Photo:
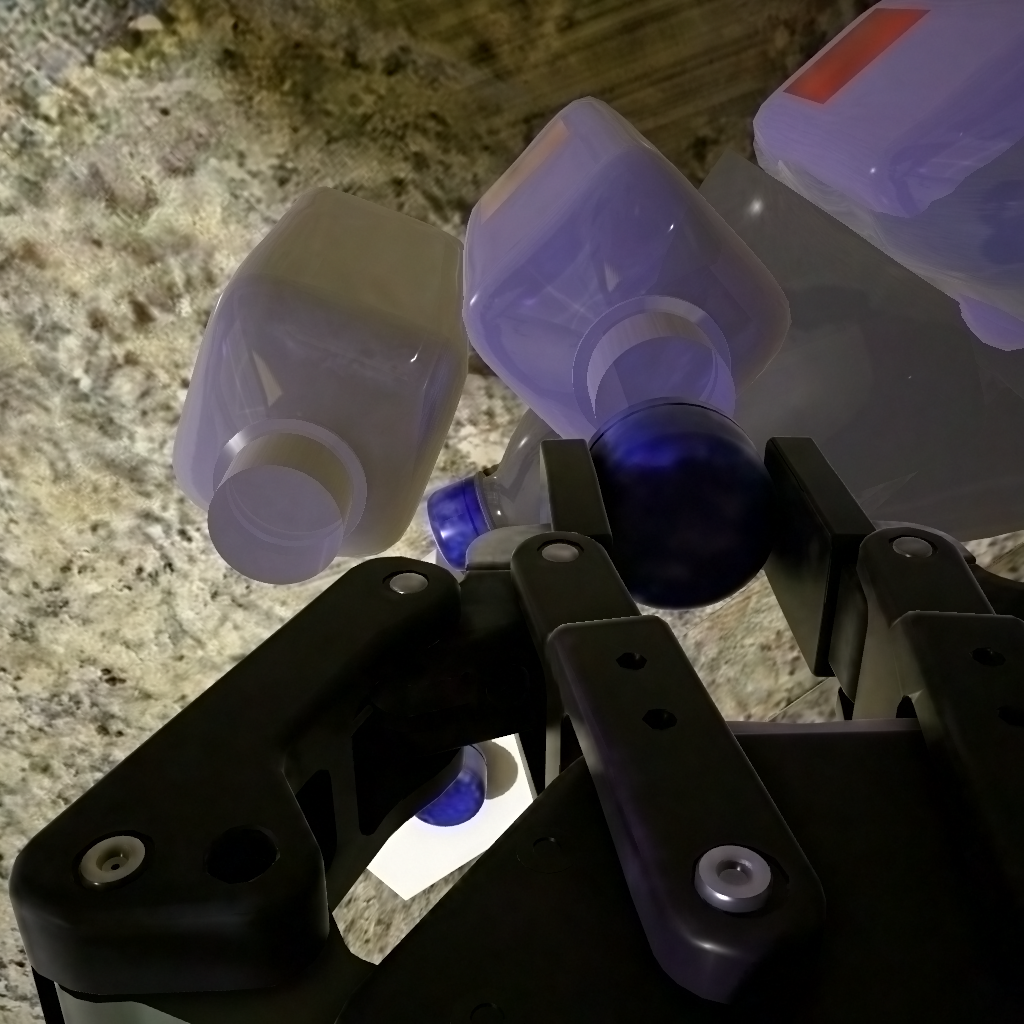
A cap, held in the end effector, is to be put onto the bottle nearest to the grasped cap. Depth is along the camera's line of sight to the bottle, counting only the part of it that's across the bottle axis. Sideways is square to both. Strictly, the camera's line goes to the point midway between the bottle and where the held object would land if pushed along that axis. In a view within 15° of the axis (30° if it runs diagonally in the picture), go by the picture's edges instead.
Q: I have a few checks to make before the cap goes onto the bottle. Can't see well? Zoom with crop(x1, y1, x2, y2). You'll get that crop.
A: crop(500, 310, 830, 640)
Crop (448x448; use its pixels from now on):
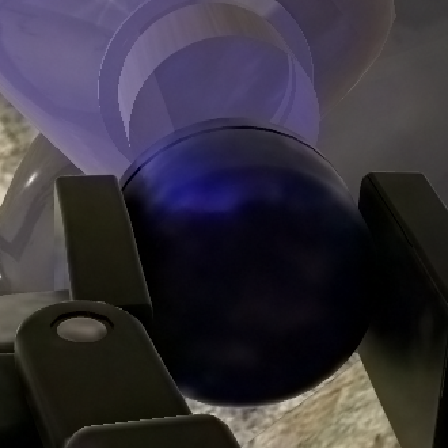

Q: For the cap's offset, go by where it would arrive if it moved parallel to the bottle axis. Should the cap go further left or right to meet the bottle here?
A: right

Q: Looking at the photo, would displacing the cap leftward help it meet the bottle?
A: No

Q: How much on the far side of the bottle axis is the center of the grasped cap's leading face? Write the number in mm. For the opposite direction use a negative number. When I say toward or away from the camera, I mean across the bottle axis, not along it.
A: +3.8

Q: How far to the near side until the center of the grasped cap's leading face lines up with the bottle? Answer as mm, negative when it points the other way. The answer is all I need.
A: +3.8

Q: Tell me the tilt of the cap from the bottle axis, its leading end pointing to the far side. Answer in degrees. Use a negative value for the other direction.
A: +1.2

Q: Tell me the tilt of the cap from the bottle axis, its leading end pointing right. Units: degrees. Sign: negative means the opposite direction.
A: +0.2

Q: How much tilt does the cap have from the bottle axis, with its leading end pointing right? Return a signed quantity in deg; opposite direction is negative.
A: +0.2
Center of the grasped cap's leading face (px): (225, 234)
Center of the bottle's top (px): (224, 128)
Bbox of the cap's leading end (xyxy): [101, 117, 350, 343]
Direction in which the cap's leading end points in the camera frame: [-0.02, -0.43, 0.90]
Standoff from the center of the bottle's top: 22.1 mm
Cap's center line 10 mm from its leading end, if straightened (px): (239, 270)
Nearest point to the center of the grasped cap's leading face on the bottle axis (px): (253, 192)
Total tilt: 1.3°
